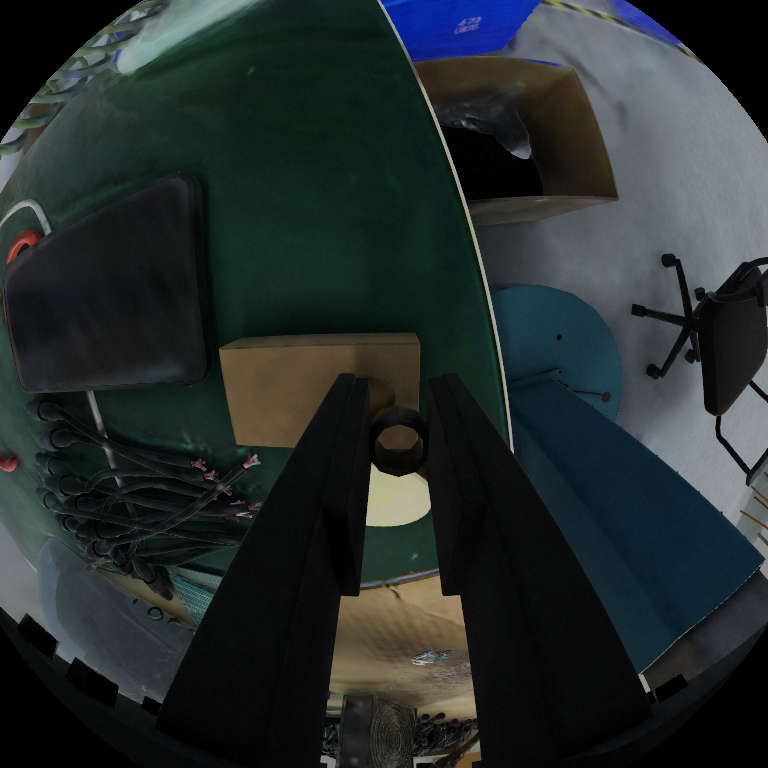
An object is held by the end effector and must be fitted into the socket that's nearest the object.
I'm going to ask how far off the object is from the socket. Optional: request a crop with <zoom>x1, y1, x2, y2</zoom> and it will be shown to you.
<zoom>300, 310, 480, 490</zoom>
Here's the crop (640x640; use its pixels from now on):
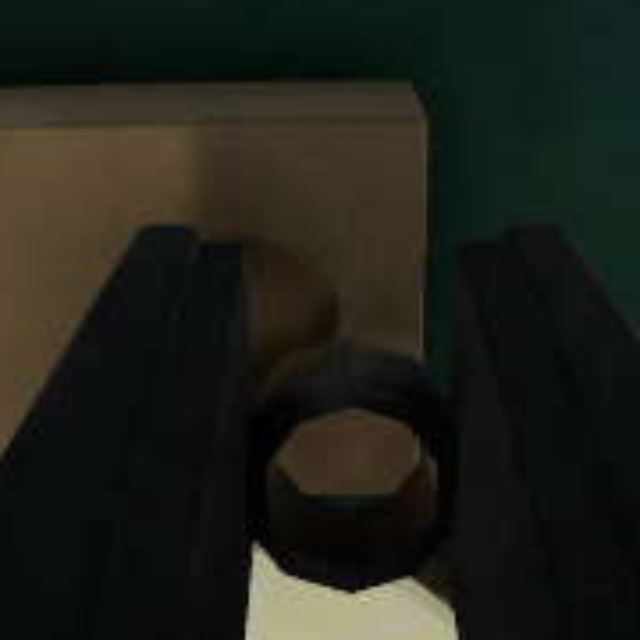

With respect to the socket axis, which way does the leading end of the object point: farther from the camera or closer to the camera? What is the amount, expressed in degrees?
Farther, 9°

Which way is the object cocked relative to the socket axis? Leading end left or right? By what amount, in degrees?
Right, 1°

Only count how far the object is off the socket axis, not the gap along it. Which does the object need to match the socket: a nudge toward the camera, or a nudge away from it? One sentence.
It needs a nudge toward the camera.

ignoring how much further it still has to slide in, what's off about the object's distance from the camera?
it's too far

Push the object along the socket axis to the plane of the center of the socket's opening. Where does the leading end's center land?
[344, 367]

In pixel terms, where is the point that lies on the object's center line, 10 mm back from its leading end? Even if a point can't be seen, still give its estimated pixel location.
[351, 487]

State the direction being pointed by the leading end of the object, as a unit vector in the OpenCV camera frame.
[0.03, -0.17, 0.98]

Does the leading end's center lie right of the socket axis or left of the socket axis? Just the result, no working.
Right

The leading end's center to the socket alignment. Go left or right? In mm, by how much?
Left, 8.9 mm

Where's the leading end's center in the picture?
[349, 436]

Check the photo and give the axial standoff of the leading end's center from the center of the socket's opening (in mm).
12.0 mm

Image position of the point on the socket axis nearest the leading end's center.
[225, 394]
